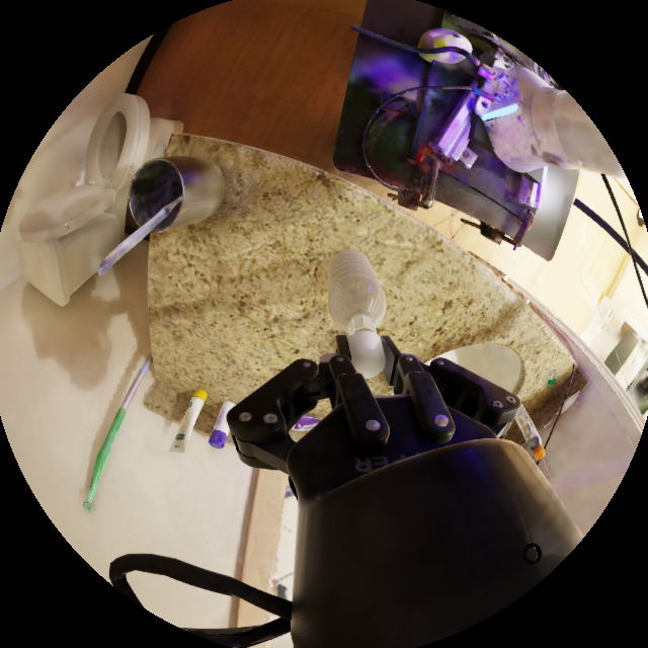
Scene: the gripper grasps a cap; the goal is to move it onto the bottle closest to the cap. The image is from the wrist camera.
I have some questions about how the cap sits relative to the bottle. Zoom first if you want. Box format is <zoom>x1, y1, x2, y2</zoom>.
<zoom>300, 290, 410, 400</zoom>
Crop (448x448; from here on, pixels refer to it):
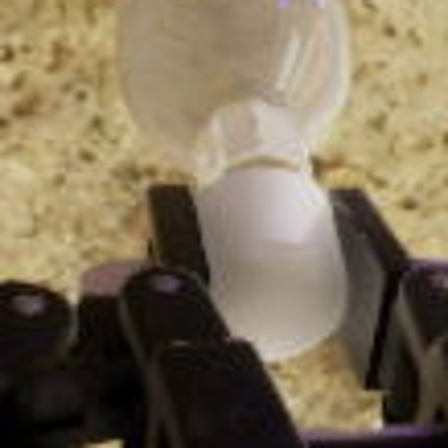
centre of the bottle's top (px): (259, 197)
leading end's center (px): (255, 225)
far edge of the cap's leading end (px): (264, 275)
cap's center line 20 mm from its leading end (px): (270, 309)
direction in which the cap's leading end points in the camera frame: [-0.01, -0.64, 0.76]
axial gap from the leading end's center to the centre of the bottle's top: 13.9 mm
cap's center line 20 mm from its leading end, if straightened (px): (268, 300)

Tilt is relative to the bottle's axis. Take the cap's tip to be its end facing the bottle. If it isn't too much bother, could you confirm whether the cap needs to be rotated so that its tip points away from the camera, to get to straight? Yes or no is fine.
Yes

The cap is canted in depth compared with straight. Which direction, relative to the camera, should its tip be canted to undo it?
Away from the camera

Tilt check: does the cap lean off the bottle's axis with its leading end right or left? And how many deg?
0 degrees

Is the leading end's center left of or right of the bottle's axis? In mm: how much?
left, 1.7 mm

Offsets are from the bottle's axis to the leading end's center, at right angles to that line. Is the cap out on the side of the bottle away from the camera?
No
